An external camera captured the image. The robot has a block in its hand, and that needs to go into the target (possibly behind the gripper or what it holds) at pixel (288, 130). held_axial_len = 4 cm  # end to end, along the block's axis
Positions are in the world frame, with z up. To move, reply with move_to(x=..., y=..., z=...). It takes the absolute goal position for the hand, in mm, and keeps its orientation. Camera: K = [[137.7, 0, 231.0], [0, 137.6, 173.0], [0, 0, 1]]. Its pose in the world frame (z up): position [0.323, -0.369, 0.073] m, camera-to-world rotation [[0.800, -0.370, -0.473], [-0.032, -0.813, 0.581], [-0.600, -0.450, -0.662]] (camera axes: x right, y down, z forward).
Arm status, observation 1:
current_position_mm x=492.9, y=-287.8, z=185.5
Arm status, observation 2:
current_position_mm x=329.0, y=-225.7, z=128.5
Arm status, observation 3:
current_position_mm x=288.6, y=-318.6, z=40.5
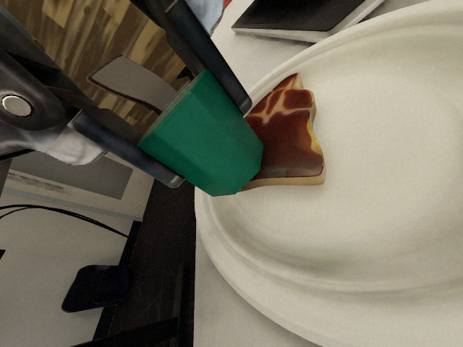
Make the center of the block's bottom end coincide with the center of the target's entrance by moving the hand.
move_to(x=321.2, y=-307.1, z=33.8)
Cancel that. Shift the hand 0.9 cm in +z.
move_to(x=288.6, y=-318.6, z=49.5)
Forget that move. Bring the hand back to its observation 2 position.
move_to(x=329.0, y=-225.7, z=128.5)
